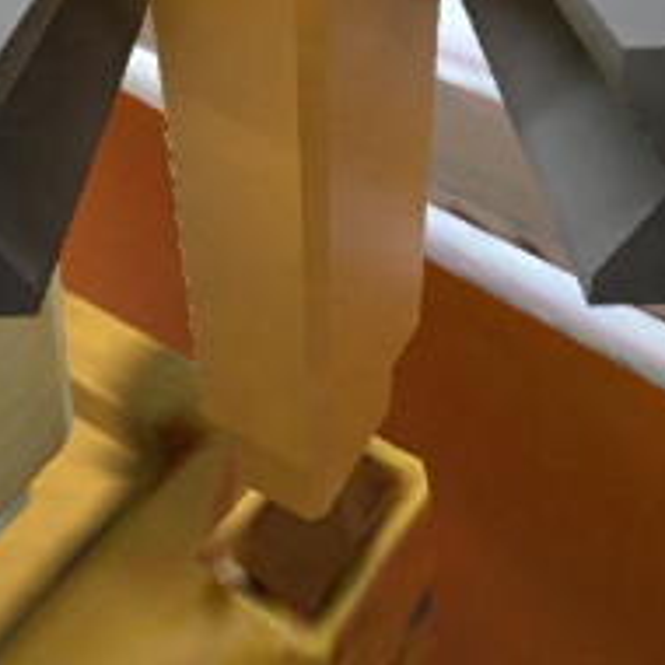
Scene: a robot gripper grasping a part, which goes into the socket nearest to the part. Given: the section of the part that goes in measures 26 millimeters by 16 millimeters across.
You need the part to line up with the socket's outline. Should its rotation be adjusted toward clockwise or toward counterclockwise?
It should be adjusted toward clockwise.
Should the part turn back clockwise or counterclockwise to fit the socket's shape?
clockwise
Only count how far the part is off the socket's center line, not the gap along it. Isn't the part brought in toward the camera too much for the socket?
No
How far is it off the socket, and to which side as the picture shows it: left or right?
3.6 mm to the right
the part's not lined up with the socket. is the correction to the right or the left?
to the left
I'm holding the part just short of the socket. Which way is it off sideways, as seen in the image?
Right.
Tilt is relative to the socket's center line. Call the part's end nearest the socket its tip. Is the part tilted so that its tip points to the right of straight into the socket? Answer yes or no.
no
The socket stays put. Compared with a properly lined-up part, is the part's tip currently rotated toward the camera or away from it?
The tip is rotated 2° away from the camera.
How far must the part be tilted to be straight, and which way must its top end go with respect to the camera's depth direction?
2 degrees, top end away from the camera
